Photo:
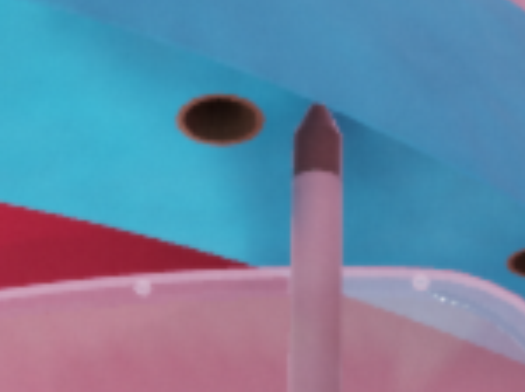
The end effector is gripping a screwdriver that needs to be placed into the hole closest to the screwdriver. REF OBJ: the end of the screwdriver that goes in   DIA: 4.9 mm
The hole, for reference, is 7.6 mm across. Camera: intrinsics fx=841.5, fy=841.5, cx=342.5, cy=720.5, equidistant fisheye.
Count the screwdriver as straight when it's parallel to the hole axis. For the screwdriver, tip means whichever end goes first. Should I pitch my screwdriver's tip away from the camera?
Yes.
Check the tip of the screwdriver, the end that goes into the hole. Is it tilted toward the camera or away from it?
Toward the camera
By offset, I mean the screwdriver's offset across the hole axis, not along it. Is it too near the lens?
Yes
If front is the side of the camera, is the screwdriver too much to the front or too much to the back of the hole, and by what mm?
Too much to the front, 3.7 mm.
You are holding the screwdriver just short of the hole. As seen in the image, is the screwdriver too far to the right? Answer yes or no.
Yes
